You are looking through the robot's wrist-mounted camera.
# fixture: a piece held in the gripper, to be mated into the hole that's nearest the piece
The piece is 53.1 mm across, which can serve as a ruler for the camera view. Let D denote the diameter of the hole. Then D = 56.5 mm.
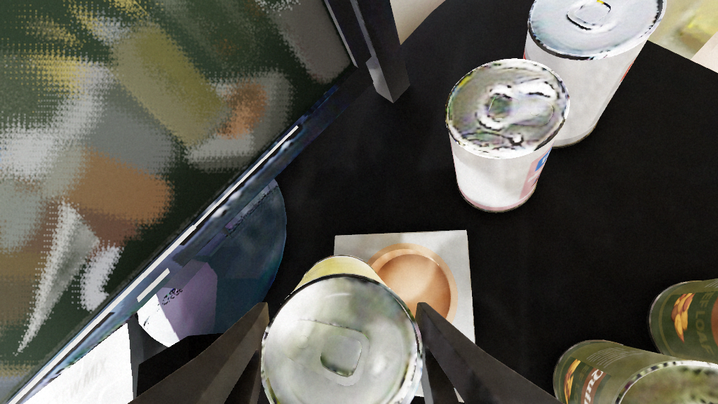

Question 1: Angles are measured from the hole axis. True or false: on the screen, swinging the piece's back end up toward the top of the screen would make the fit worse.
False

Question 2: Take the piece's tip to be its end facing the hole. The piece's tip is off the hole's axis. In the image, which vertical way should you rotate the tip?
Down

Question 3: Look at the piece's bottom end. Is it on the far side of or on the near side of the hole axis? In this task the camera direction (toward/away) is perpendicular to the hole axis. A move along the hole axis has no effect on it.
far side

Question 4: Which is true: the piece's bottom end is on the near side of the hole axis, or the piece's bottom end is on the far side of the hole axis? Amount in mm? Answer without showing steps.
far side, 33.7 mm

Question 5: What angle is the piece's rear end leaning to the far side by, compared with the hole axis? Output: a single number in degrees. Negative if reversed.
-26.0

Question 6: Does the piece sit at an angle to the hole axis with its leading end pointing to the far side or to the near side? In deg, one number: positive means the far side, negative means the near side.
26.0

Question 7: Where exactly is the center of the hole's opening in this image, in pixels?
(404, 293)

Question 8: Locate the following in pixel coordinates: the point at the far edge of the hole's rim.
(362, 287)

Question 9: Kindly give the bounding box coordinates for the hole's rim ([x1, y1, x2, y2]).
[362, 248, 450, 342]

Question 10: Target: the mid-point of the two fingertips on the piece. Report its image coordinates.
(343, 315)

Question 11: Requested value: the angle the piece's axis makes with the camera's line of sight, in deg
11.9°

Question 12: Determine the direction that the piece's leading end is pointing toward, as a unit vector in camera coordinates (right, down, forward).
[-0.06, 0.10, 0.99]

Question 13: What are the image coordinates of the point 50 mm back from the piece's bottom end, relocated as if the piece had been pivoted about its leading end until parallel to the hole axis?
(298, 294)

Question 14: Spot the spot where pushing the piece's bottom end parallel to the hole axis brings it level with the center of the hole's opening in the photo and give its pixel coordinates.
(353, 299)
